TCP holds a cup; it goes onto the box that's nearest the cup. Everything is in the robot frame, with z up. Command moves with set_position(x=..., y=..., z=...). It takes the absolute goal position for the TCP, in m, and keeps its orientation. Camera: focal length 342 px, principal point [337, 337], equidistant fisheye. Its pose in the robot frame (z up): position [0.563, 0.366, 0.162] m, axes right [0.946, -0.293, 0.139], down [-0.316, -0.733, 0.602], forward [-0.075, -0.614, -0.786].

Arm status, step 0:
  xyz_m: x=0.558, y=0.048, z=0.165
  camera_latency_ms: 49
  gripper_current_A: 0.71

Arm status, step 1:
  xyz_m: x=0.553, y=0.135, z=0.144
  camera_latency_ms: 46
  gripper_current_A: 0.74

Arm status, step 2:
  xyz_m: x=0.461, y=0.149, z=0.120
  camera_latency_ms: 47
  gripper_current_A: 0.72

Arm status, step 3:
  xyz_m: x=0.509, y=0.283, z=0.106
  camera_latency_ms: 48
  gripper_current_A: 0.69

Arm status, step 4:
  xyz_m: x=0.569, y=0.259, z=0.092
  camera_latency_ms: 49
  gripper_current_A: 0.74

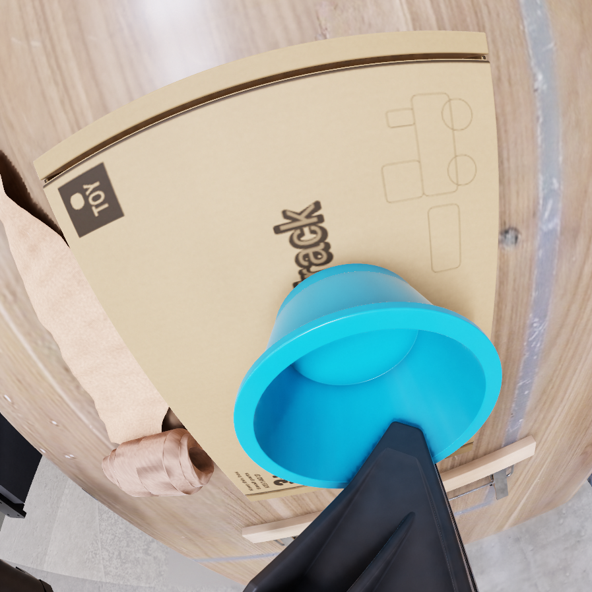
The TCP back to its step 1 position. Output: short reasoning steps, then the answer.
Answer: Now at x=0.569, y=0.259, z=0.092
Move by x=-0.016, y=-0.124, z=0.052
x: 0.569 - 0.016 = 0.553
y: 0.259 - 0.124 = 0.135
z: 0.092 + 0.052 = 0.144
Final answer: set_position(x=0.553, y=0.135, z=0.144)

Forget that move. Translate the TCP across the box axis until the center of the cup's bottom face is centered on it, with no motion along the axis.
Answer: set_position(x=0.555, y=0.250, z=0.092)

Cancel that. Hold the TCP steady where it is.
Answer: set_position(x=0.569, y=0.259, z=0.092)
